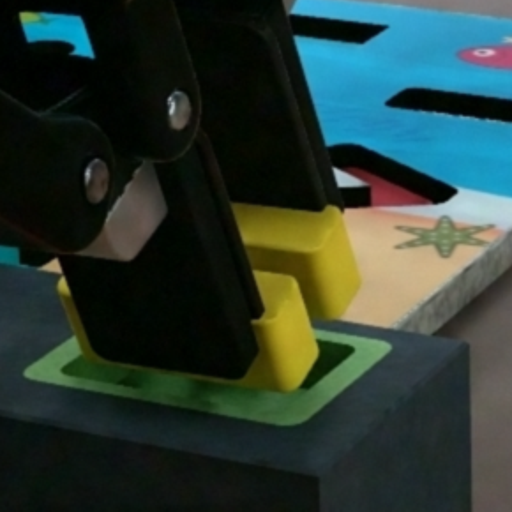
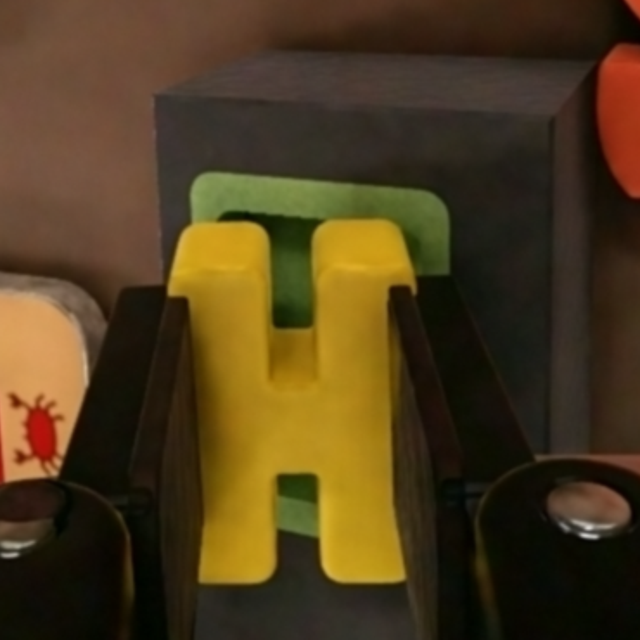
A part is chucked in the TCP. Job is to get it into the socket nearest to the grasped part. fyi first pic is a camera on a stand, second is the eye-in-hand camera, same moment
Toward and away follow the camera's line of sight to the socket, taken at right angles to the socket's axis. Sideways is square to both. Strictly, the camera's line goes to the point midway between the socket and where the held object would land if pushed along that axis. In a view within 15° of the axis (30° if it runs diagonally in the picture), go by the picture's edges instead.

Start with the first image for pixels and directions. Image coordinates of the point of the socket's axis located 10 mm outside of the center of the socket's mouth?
[205, 288]
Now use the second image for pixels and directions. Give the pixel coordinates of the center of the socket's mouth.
[317, 365]
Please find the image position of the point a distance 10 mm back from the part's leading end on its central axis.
[295, 416]
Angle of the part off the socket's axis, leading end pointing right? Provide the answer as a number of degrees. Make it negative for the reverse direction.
-18
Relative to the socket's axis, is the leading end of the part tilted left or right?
left
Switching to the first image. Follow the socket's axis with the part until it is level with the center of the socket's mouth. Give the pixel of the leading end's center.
[224, 361]
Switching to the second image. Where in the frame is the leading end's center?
[294, 368]
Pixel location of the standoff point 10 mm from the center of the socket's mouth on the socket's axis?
[282, 406]
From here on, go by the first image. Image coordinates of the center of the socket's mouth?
[209, 359]
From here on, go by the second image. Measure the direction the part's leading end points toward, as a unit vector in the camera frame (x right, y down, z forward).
[0.03, -0.21, 0.98]
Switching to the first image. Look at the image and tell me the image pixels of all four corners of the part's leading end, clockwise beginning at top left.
[155, 247], [368, 277], [295, 397], [77, 361]
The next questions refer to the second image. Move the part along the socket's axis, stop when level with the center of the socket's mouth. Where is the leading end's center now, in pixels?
[314, 345]
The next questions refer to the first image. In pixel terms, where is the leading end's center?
[223, 319]
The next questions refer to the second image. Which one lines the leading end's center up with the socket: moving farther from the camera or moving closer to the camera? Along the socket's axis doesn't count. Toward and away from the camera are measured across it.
farther
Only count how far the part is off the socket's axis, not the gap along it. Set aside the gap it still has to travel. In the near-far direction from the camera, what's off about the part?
It's too near the camera.
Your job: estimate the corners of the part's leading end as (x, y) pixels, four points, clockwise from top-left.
[178, 221], [402, 216], [403, 507], [192, 509]
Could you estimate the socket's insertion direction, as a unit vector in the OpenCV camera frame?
[0.41, -0.19, 0.89]
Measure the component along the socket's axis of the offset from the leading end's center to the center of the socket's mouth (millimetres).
6
